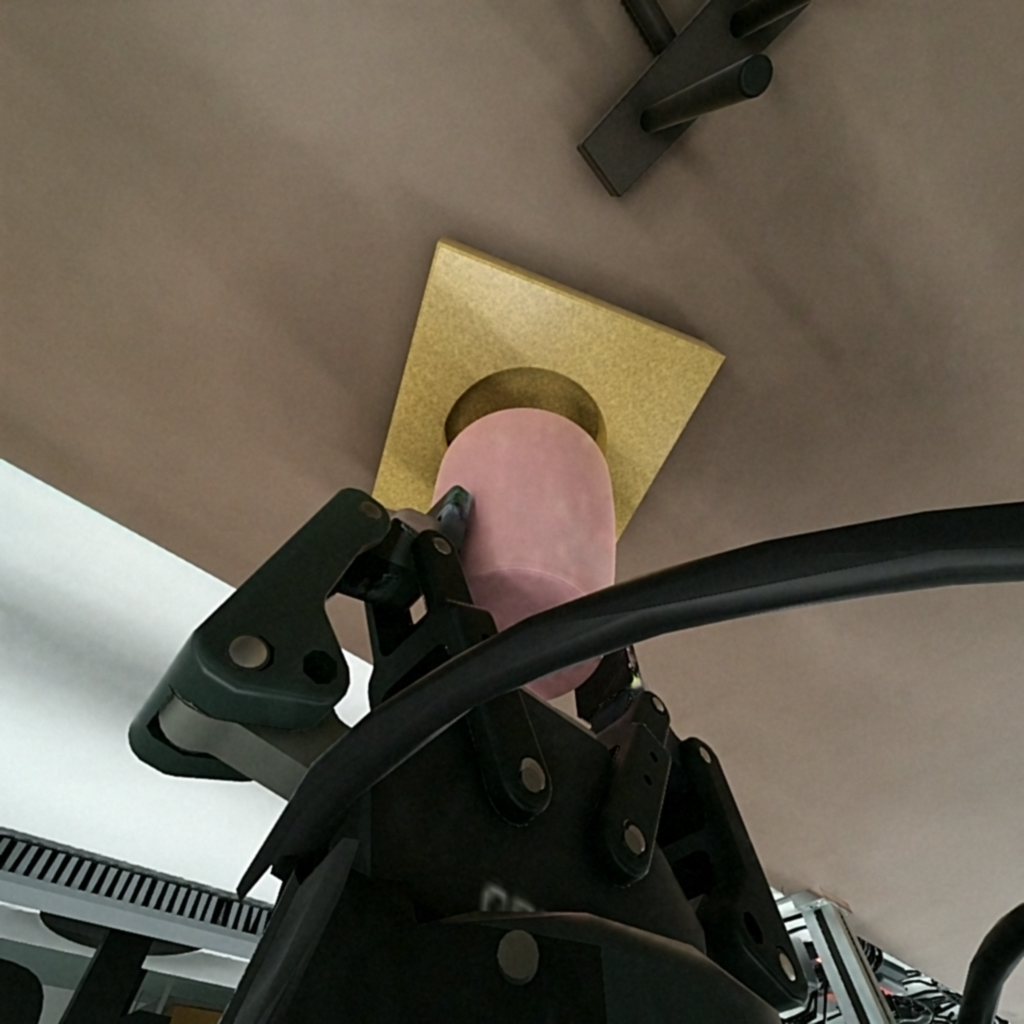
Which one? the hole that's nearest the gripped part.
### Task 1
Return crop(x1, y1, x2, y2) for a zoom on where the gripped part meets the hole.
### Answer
crop(310, 260, 750, 700)
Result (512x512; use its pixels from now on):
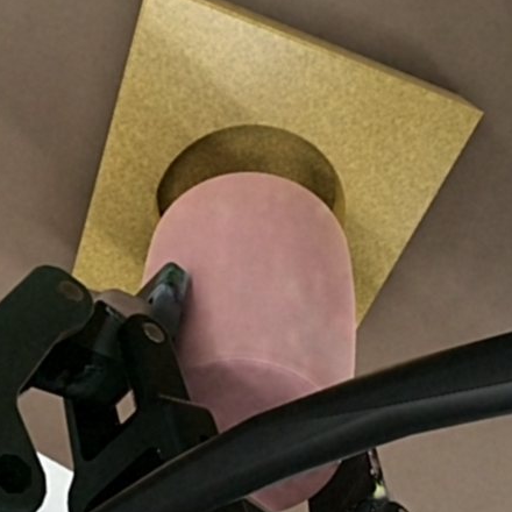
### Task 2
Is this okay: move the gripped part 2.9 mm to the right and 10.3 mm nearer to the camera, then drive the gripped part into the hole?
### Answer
Not yet. Swing the gripped part's rear end 4° to the right and 6° further from the camera, pivoting on its leading end. Then make that move, and guide it straight in.
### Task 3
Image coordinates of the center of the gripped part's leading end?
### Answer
[248, 269]
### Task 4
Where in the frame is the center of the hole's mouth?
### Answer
[249, 220]
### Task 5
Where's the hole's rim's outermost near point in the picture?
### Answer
[238, 125]
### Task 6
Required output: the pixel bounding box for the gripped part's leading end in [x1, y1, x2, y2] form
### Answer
[149, 171, 348, 352]
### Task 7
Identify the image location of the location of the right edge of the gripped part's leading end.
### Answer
[349, 259]
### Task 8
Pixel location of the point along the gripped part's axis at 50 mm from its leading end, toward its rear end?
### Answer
[245, 333]
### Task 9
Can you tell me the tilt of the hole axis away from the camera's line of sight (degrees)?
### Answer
26°
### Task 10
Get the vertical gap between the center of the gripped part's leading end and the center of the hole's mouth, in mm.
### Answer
23.5 mm
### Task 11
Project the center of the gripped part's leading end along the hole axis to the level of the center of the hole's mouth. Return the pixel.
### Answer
[245, 242]
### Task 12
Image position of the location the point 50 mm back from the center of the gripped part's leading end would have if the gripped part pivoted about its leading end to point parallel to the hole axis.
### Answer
[256, 344]
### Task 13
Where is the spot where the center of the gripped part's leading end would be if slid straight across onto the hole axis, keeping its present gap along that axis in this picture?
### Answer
[253, 246]
